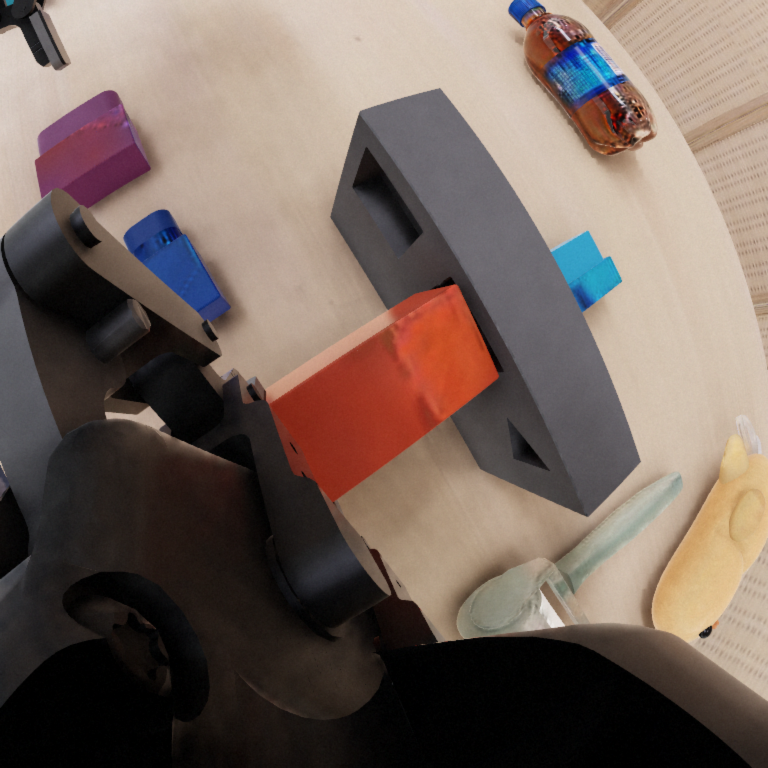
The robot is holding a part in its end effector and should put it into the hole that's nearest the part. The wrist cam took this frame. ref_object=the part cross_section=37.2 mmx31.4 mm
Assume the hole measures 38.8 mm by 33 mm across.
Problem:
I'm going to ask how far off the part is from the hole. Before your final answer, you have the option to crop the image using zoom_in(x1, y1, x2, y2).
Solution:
zoom_in(220, 190, 610, 580)
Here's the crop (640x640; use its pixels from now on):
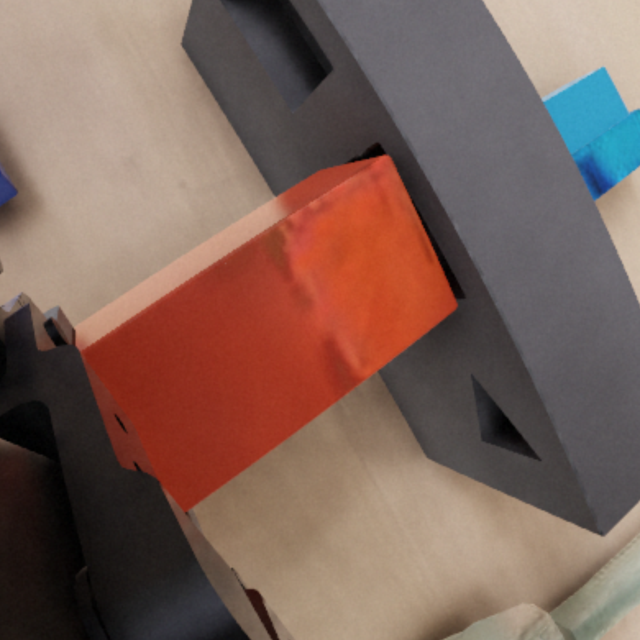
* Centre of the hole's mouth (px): (392, 230)
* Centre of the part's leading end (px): (389, 232)
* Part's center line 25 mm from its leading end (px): (304, 290)
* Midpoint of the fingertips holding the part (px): (81, 431)
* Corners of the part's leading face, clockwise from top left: (321, 167), (390, 152), (462, 306), (387, 294)
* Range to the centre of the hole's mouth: 15.2 cm
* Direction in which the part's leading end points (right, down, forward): [0.80, -0.55, 0.25]
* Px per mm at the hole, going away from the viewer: 1.7
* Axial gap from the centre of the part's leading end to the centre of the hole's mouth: 2.3 mm
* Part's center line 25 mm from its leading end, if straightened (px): (300, 288)
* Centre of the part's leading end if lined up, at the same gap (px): (385, 234)
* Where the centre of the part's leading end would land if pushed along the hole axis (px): (396, 227)
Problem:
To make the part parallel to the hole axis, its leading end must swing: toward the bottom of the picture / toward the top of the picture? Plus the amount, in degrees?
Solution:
2° down
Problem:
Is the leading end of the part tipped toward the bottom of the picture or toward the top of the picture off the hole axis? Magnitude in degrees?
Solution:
2° up
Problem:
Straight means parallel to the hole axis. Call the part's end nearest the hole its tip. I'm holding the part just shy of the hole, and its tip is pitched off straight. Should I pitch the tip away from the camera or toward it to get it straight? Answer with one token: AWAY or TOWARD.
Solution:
TOWARD
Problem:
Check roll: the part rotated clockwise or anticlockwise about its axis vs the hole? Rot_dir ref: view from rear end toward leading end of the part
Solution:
Clockwise
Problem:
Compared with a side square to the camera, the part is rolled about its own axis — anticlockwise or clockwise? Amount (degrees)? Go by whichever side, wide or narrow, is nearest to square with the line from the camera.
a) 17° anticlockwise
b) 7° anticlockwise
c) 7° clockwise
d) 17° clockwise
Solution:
d
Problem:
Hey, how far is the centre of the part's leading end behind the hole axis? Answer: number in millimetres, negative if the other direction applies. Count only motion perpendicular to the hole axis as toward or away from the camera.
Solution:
-2.6
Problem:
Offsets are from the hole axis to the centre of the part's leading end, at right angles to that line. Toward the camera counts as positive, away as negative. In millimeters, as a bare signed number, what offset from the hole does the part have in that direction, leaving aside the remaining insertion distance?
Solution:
2.6
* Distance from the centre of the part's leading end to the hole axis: 2.6 mm
